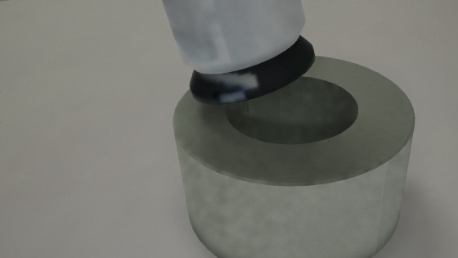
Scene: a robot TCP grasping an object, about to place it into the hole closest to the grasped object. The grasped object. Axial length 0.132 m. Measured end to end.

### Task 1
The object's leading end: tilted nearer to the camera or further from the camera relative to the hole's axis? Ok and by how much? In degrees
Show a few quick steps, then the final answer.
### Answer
If it were straight, the object would be seen about 62° from end-on
It's seen about 69° from end-on
Its upper end leans 69 - 62 = 7° further from the camera, so its leading end points nearer to the camera
Answer: 7 degrees nearer
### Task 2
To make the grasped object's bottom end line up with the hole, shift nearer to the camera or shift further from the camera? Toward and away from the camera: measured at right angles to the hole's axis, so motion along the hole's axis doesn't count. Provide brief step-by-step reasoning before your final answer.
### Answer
Leading end at x=252, y=72, hole at x=291, y=107
Gap along the axis ≈ 11.6 mm
Pushed straight in, it lands at x=254, y=102
Its miss has a component of 6.3 px further from the camera
Scale that way ≈ 1.5 px/mm
Offset = 6.3 / 1.5 = 4.2 mm
Answer: nearer
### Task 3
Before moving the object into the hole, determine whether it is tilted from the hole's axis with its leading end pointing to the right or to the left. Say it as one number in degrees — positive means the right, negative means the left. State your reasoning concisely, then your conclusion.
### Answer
Leading end at x=252, y=72
20 mm back along its center line: x=234, y=17
If it were straight, that would be at x=249, y=16
The difference has a component of 15.2 px to the left
At about 3.12 px/mm, that's 15.2 / 3.12 = 4.9 mm
Its upper end leans asin(4.9 / 20) = 14° that way, so its leading end points to the right
Answer: 14
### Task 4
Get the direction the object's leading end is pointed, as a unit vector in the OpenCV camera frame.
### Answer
[0.30, 0.83, 0.47]
